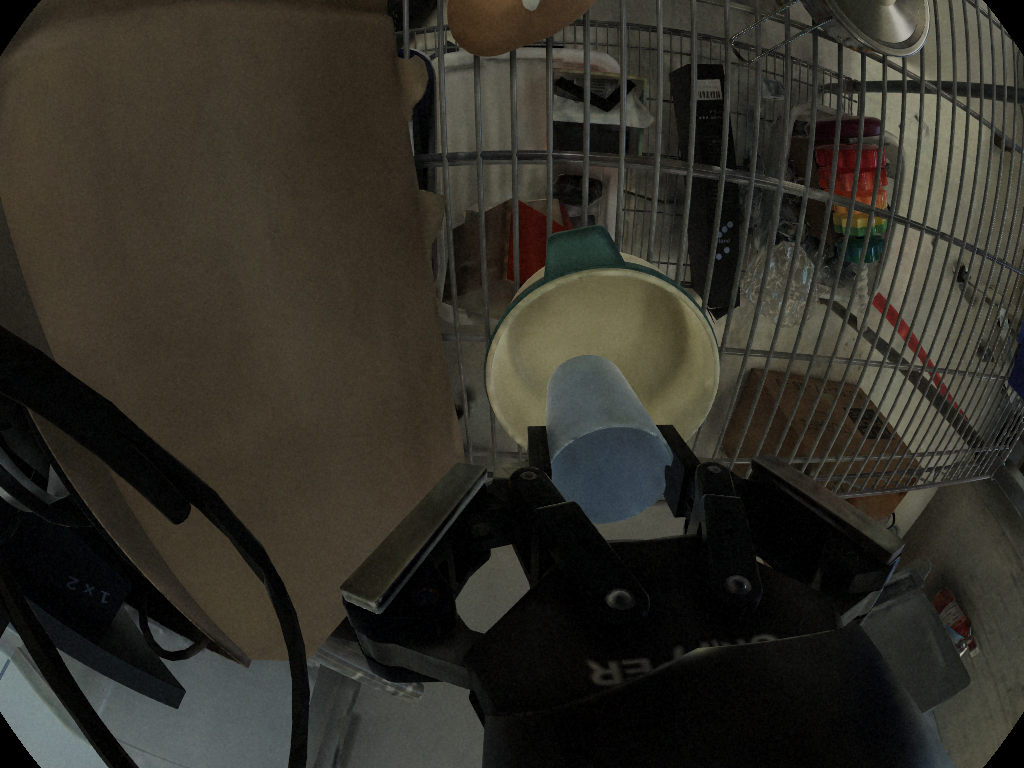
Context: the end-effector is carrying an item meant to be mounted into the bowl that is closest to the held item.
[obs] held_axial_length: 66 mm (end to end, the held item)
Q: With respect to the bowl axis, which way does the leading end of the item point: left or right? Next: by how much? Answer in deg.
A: left, 6°

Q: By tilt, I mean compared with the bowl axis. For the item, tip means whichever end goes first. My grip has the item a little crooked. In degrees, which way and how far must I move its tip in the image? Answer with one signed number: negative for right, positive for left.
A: -6°

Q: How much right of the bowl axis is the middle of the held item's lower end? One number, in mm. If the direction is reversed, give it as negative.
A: -10.2

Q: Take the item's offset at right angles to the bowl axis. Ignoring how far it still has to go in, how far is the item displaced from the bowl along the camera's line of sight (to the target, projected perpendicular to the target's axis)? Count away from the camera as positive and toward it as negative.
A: -6.7 mm

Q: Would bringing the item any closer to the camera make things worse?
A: Yes

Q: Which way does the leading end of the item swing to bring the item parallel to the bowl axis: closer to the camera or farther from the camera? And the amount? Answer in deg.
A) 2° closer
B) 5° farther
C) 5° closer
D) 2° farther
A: A

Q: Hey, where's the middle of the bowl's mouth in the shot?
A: (605, 387)

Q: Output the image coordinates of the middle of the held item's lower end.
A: (585, 388)

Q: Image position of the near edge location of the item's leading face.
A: (580, 354)

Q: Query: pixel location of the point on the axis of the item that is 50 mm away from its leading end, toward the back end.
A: (602, 452)

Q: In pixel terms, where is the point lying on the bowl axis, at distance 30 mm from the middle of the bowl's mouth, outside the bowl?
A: (611, 423)

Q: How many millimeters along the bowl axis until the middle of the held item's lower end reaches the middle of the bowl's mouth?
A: 8.8 mm

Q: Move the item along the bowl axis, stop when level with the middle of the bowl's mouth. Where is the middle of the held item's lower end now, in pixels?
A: (584, 379)

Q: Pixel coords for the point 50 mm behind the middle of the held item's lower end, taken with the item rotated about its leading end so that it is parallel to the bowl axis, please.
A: (590, 457)
